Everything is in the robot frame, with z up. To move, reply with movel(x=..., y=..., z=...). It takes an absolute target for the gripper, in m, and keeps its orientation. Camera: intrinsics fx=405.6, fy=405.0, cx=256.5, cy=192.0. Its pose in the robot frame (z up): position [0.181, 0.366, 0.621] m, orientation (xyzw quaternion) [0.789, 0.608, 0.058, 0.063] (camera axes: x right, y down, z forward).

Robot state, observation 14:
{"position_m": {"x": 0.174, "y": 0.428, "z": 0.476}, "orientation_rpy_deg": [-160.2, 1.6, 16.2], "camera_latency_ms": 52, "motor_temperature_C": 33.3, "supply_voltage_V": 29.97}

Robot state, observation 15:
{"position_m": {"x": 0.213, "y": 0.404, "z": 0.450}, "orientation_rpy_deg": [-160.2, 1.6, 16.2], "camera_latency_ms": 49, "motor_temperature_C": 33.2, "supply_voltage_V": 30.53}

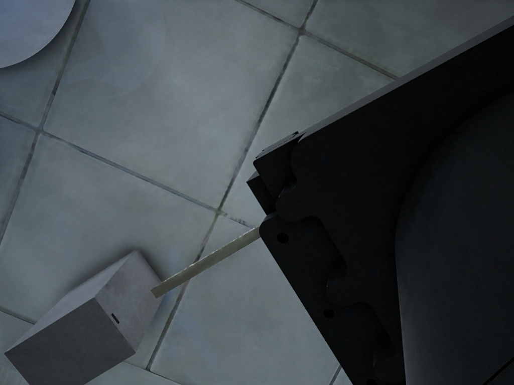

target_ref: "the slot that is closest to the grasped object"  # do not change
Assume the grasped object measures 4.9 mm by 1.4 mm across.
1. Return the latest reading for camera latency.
49 ms

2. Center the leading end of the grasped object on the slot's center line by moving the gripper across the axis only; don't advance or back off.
movel(x=0.214, y=0.404, z=0.448)

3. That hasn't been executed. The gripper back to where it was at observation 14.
movel(x=0.174, y=0.428, z=0.476)

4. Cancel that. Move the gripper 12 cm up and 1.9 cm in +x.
movel(x=0.232, y=0.404, z=0.570)
